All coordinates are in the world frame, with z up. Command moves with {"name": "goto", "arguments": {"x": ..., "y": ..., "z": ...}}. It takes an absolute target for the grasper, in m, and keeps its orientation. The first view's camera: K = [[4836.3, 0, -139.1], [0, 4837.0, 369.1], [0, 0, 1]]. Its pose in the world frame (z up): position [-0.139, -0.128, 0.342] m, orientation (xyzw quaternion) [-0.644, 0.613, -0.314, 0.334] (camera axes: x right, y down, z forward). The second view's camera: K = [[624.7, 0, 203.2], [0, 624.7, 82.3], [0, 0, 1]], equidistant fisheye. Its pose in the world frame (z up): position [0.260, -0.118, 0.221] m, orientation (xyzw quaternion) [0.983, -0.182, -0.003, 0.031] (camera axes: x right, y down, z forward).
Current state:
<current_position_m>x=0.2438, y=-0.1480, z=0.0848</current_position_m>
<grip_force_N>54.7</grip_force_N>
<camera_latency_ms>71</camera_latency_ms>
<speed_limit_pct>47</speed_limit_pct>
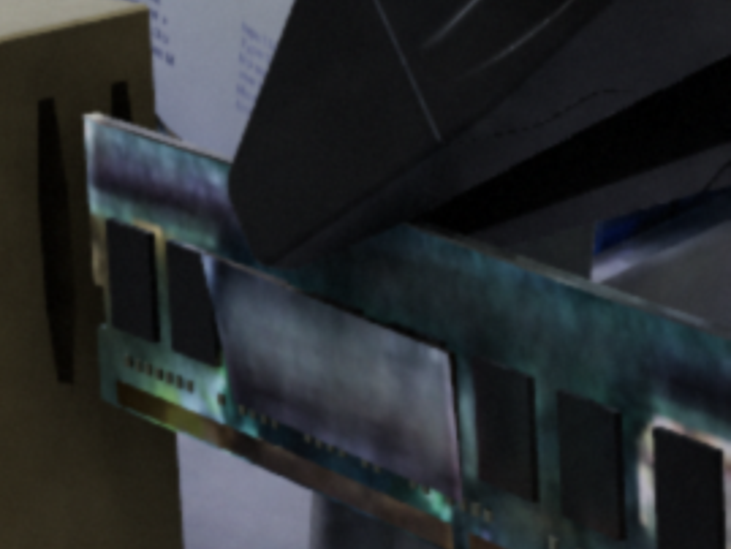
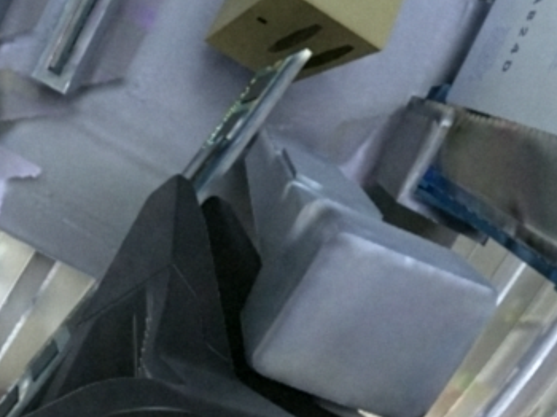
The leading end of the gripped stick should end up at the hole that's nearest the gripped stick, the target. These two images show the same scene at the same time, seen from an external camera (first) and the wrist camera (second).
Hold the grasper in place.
{"name": "goto", "arguments": {"x": 0.2438, "y": -0.1480, "z": 0.0848}}

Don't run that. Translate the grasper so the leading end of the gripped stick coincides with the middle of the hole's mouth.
{"name": "goto", "arguments": {"x": 0.2488, "y": -0.1436, "z": 0.0829}}
